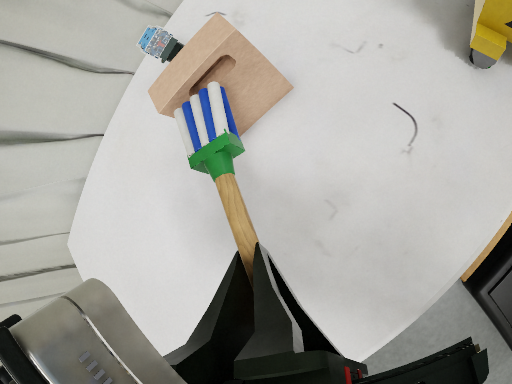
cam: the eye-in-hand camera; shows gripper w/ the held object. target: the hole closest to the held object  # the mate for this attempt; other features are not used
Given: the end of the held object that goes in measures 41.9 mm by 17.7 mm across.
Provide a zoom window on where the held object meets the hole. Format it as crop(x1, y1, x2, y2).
crop(80, 0, 380, 300)
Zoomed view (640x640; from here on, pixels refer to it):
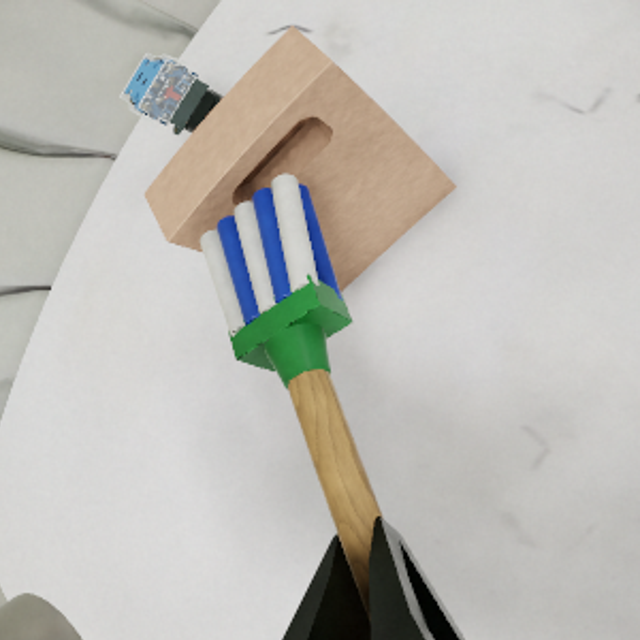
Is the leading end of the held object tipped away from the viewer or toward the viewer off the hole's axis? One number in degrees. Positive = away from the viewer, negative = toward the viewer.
3
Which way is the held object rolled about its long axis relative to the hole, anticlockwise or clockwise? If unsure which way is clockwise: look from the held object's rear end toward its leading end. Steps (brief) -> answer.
Across its leading end, its midline runs from (209, 247) to (299, 178)
Matched to the hole, that would run from (212, 249) to (297, 176)
So it's rolled about 4° clockwise
=> Clockwise
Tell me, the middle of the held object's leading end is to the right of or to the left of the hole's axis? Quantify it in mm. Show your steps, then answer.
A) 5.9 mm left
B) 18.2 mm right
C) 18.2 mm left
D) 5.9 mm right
Leading end at (252, 213), hole at (282, 165)
Gap along the axis ≈ 11.2 mm
Pushed straight in, it lands at (239, 194)
Its miss has a component of 51.2 px to the left
Scale that way ≈ 2.81 px/mm
Offset = 51.2 / 2.81 = 18.2 mm
=> C
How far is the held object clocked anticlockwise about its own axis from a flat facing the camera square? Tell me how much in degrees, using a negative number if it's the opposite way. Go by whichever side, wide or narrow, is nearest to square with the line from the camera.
28
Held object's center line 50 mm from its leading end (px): (291, 332)
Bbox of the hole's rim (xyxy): [232, 117, 331, 211]
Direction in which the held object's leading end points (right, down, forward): [-0.35, -0.88, 0.31]
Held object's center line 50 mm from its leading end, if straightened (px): (321, 319)
